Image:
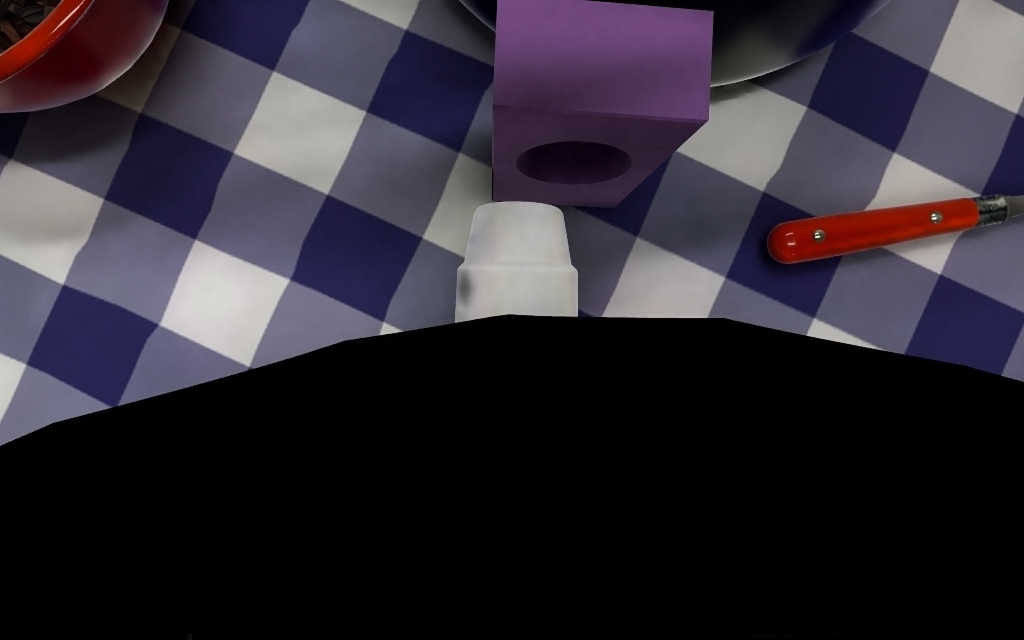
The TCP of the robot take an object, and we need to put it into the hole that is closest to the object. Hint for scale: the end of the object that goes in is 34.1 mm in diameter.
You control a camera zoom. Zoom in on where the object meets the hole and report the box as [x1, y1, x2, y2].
[310, 70, 670, 430]
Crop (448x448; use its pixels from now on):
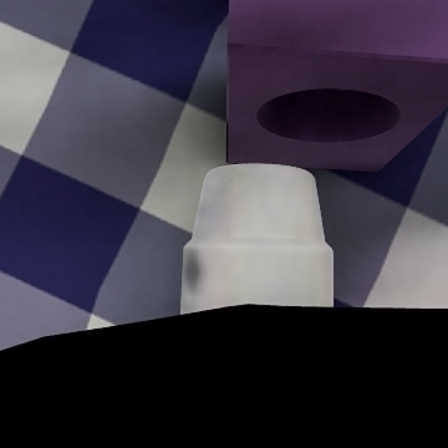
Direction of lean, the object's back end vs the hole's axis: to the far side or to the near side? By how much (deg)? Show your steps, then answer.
If it were straight, the object would be seen about 75° from end-on
It's seen about 80° from end-on
Its back end leans 80 - 75 = 5° to the far side, so its leading end points to the near side
Answer: far side, 5°
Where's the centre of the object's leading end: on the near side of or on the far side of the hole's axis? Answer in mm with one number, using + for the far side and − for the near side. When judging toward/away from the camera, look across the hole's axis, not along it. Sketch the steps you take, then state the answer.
Leading end at [260, 171], hole at [327, 119]
Gap along the axis ≈ 14.8 mm
Pushed straight in, it lands at [262, 114]
Its miss has a component of 2.8 px to the near side
Scale that way ≈ 1.42 px/mm
Offset = 2.8 / 1.42 = 2.0 mm
Answer: -2.0
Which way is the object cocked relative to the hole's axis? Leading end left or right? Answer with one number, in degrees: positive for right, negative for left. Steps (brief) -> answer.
Leading end at [260, 171]
30 mm back along its center line: [257, 285]
If it were straight, that would be at [254, 285]
The difference has a component of 1.8 px right
At about 3.76 px/mm, that's 1.8 / 3.76 = 0.5 mm
Its back end leans asin(0.5 / 30) = 1° that way, so its leading end points left
Answer: -1
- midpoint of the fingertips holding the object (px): [254, 371]
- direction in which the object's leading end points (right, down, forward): [0.02, -1.00, -0.09]
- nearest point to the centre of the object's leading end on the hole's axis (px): [324, 174]
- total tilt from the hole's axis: 6°
